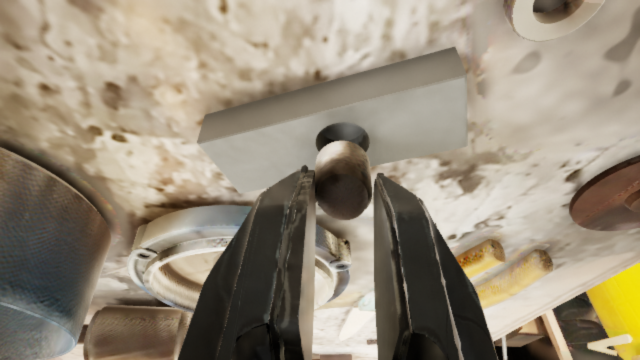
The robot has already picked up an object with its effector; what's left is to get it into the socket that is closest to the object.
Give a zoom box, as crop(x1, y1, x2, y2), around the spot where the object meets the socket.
crop(280, 110, 430, 260)
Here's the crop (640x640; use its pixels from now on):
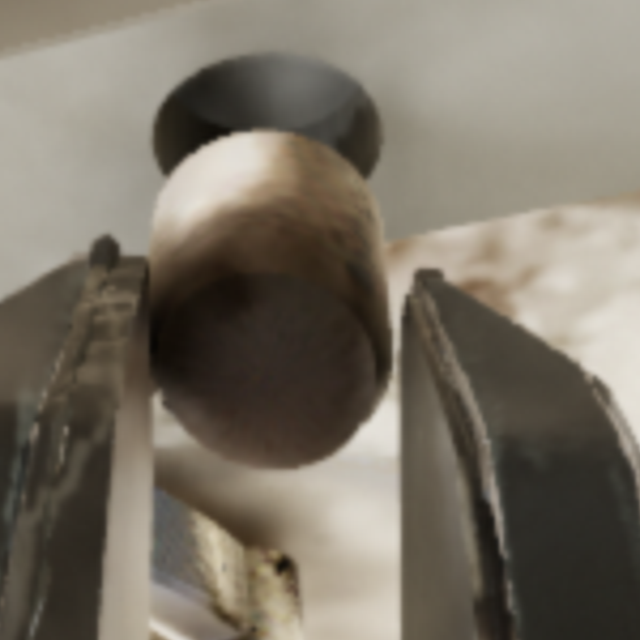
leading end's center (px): (267, 238)
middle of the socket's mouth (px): (268, 143)
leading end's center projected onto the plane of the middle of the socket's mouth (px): (262, 145)
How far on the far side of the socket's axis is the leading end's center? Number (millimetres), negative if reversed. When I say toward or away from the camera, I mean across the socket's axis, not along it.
+0.2
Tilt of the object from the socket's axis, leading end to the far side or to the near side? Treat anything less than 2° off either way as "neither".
far side
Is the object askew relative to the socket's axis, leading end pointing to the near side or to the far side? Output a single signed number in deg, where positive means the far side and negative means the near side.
+19.1
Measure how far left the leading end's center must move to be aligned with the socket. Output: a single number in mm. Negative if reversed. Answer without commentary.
-0.4
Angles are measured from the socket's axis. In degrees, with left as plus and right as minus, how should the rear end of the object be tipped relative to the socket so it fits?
-2.5°
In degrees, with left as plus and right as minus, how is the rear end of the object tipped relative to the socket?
+2.5°
